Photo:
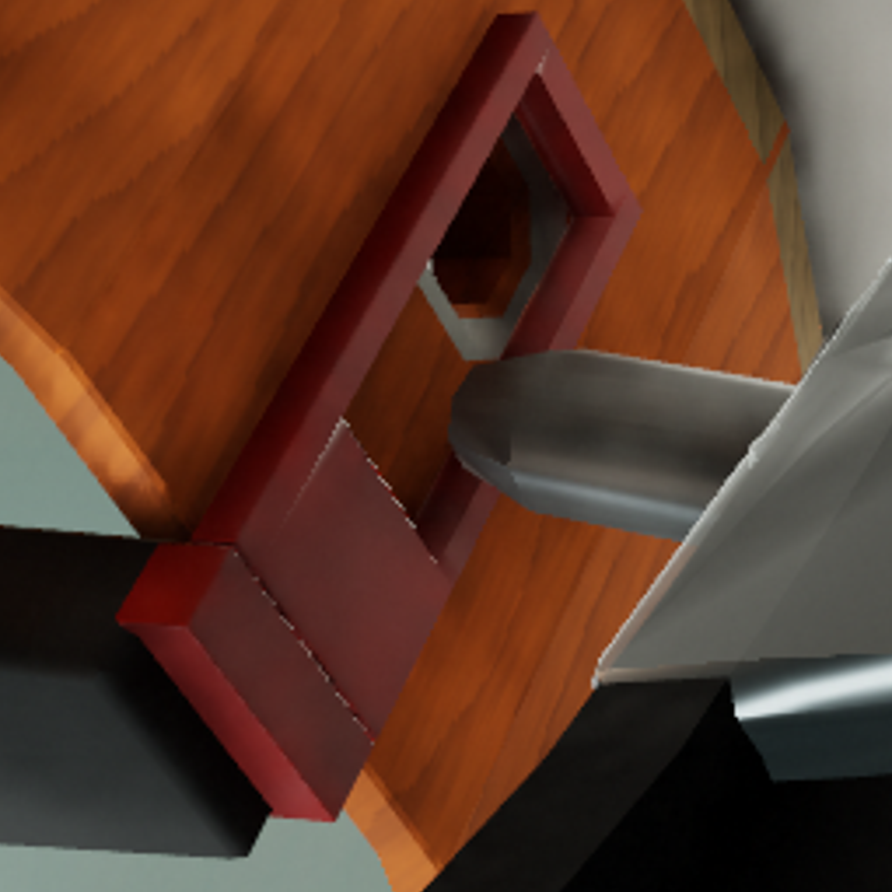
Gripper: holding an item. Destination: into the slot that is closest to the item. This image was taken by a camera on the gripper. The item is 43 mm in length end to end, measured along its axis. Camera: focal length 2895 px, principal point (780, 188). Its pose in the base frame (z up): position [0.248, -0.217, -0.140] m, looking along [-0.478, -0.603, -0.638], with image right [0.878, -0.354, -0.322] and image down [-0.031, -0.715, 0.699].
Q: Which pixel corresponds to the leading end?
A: (475, 414)

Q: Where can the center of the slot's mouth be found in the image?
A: (487, 312)

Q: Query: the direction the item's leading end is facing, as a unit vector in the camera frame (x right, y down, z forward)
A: [-0.87, -0.12, 0.48]

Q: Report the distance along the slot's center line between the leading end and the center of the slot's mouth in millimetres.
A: 4.8 mm

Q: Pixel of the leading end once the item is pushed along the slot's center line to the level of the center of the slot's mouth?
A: (399, 413)

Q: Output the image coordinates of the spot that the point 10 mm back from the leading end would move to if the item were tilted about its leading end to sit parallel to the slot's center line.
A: (644, 414)

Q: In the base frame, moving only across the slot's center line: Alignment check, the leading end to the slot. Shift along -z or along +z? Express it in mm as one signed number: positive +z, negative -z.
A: -9.4

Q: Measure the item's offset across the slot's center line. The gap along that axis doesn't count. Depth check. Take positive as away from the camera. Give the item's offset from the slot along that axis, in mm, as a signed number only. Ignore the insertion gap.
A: -8.1

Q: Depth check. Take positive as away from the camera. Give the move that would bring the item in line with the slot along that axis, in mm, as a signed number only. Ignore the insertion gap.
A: +8.1

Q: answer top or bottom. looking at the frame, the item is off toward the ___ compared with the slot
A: bottom

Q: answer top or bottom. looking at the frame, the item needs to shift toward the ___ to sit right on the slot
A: top

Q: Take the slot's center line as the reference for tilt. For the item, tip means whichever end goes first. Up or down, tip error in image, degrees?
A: Up 9°

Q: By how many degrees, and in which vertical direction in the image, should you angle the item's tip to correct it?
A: 9° down

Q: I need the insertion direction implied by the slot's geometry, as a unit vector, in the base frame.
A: [-1.00, 0.00, 0.00]

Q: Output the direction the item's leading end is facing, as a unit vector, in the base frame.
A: [-0.99, 0.10, -0.11]

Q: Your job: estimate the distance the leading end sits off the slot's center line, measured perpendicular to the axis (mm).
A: 9.7
